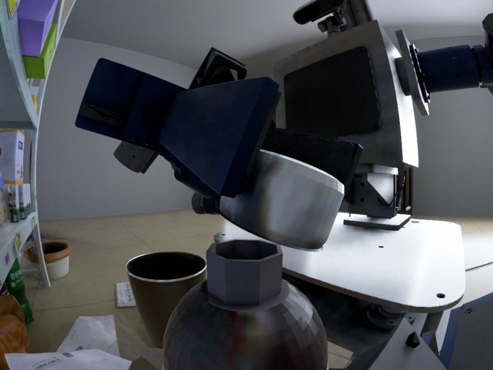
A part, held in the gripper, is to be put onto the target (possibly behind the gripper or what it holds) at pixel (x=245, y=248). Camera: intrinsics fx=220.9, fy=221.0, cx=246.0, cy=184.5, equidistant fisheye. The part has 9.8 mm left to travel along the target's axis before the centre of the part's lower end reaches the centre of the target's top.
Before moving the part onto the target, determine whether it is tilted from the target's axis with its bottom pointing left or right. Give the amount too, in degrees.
left, 20°

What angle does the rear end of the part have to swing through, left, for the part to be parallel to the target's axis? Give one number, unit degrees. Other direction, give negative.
20

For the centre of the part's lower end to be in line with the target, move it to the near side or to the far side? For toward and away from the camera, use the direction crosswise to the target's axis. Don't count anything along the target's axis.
far side

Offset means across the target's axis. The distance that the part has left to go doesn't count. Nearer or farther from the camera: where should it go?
farther
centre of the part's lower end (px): [271, 226]
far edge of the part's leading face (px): [268, 216]
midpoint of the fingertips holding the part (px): [308, 164]
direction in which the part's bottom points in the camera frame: [-0.34, 0.94, 0.05]
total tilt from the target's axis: 20°
